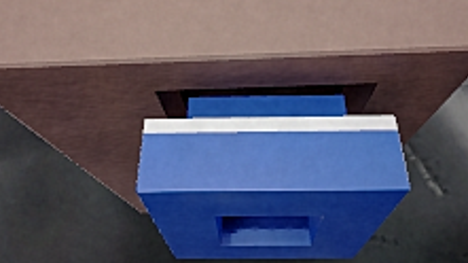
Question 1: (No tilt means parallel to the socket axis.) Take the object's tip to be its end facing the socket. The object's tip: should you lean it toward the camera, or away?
toward
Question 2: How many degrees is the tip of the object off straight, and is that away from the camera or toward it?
9°, away from the camera
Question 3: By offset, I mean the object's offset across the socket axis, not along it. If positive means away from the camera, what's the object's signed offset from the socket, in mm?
-7.2 mm
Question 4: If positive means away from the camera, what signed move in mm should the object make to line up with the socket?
+7.2 mm
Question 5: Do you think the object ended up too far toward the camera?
Yes
